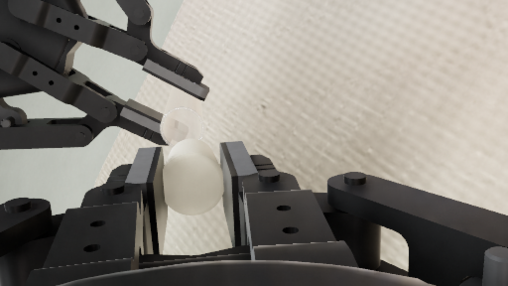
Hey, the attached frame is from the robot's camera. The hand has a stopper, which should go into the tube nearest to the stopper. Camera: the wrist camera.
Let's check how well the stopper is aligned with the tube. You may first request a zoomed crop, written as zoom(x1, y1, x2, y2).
zoom(130, 70, 260, 200)
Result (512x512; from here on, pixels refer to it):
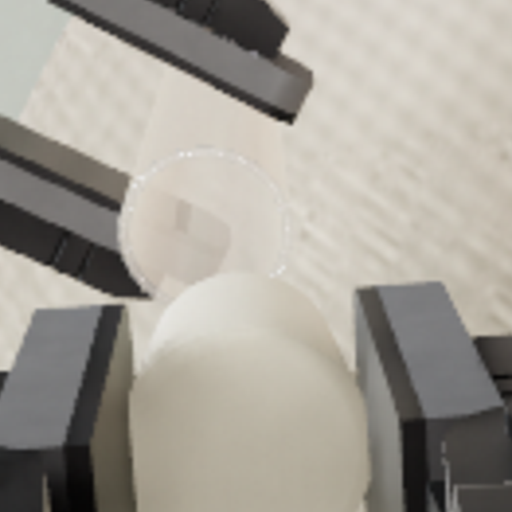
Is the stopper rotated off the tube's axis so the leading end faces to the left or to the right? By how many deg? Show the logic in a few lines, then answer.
Leading end at [242, 359]
30 mm back along its center line: [246, 456]
If it were straight, that would be at [241, 465]
The difference has a component of 5.0 px to the right
At about 13.58 px/mm, that's 5.0 / 13.58 = 0.4 mm
Its back end leans asin(0.4 / 30) = 1° that way, so its leading end points to the left
=> 1° left
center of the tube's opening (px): [206, 232]
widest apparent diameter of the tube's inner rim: 152 px
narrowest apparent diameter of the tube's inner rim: 146 px
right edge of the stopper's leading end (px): [335, 356]
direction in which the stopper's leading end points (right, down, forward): [-0.12, -0.21, 0.97]
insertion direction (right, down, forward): [-0.11, -0.23, 0.97]
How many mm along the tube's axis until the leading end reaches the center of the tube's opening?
Can't tell exactly when looking along the axis: roughly 55 to 81 mm. A look from the side would settle it.
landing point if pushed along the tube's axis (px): [244, 222]
